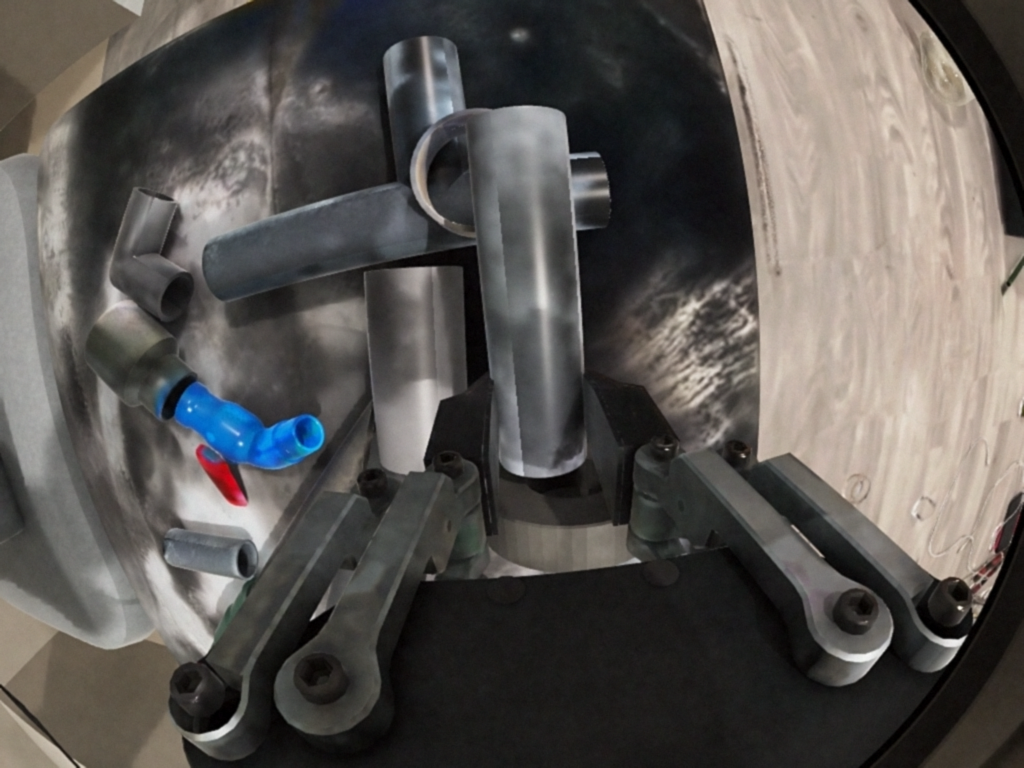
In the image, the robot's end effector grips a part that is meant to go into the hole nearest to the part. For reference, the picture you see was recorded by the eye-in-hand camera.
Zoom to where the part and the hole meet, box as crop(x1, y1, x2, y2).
crop(300, 160, 730, 590)
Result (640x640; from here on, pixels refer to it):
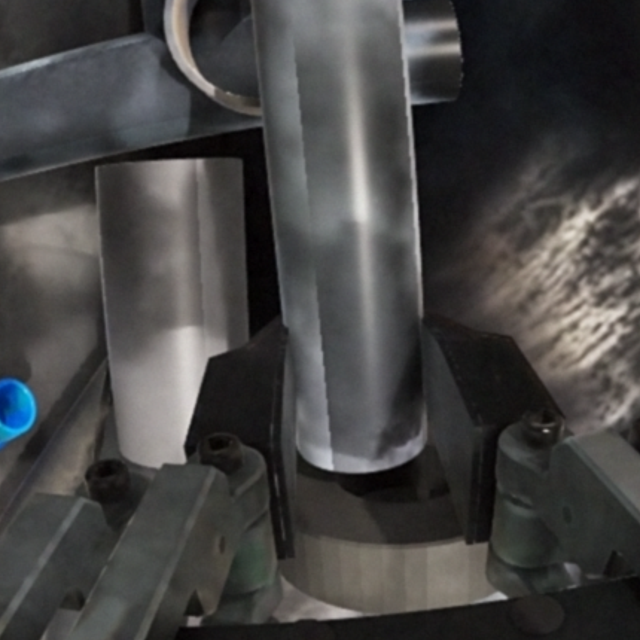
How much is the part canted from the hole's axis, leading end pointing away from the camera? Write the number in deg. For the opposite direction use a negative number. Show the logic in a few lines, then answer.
If it were straight, the part would be seen about 67° from end-on
It's seen about 62° from end-on
Its tail end leans 67 - 62 = 5° toward the camera, so its leading end points away from the camera
=> 5
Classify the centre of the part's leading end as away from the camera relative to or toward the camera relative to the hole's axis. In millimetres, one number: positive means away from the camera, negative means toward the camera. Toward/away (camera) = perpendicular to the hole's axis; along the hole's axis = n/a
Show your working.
Leading end at (362, 440), hole at (402, 470)
Gap along the axis ≈ 6.5 mm
Pushed straight in, it lands at (363, 468)
Its miss has a component of 4.6 px away from the camera
Scale that way ≈ 2.06 px/mm
Offset = 4.6 / 2.06 = 2.2 mm
=> 2.2
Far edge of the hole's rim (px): (399, 444)
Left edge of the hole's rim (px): (335, 474)
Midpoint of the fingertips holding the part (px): (350, 321)
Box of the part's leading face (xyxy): [297, 412, 426, 473]
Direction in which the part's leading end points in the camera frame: [0.09, 0.94, 0.32]
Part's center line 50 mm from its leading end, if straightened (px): (344, 195)
